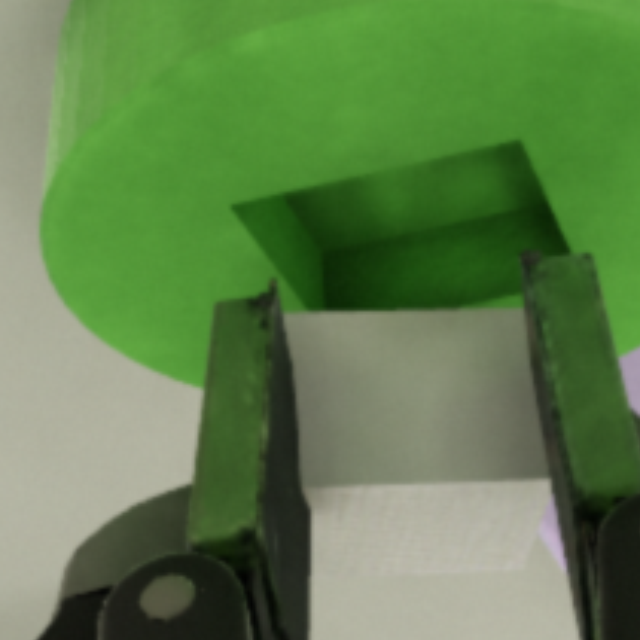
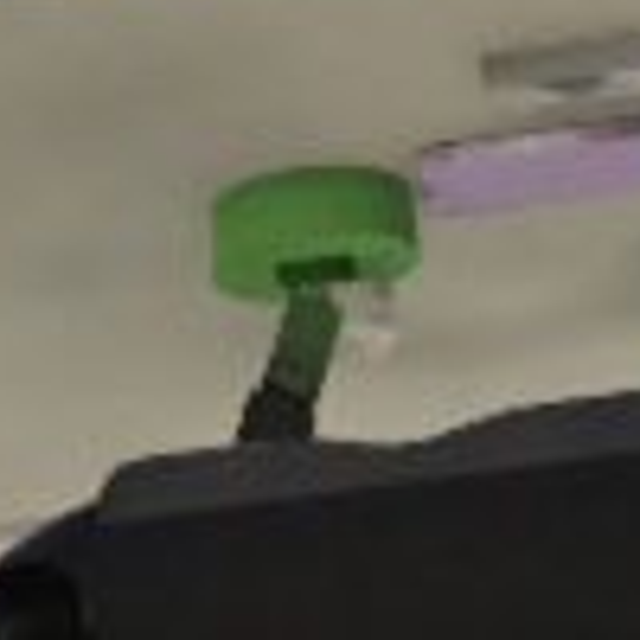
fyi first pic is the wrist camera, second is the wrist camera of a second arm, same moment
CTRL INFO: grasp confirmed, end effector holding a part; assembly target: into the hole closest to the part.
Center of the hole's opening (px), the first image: (415, 245)
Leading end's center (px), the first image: (395, 364)
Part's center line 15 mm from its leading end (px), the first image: (407, 485)
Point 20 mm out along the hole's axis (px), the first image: (433, 402)
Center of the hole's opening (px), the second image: (316, 270)
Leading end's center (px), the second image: (349, 293)
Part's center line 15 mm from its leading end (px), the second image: (353, 335)
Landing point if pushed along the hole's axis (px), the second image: (347, 272)
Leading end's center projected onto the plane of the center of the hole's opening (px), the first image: (390, 306)
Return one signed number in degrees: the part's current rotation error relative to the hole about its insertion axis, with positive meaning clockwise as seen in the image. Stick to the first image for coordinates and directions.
22
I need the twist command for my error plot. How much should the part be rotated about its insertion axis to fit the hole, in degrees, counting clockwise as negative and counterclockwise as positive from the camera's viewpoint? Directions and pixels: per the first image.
22°
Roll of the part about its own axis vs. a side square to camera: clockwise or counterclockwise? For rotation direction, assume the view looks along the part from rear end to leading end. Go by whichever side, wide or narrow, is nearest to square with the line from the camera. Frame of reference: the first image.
Clockwise
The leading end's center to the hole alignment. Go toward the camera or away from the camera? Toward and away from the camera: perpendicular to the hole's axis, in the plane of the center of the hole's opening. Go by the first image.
Toward
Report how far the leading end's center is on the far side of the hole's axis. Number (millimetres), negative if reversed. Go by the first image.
+14.0
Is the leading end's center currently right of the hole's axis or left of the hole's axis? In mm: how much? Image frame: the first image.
3.9 mm left
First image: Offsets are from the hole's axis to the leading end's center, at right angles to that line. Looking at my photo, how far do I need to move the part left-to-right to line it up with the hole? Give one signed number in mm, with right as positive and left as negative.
+3.9 mm
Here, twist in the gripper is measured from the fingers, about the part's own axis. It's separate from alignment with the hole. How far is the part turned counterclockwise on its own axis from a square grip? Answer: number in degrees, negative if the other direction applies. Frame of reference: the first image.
-12
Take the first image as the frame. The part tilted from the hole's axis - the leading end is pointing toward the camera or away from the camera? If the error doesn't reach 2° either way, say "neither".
neither
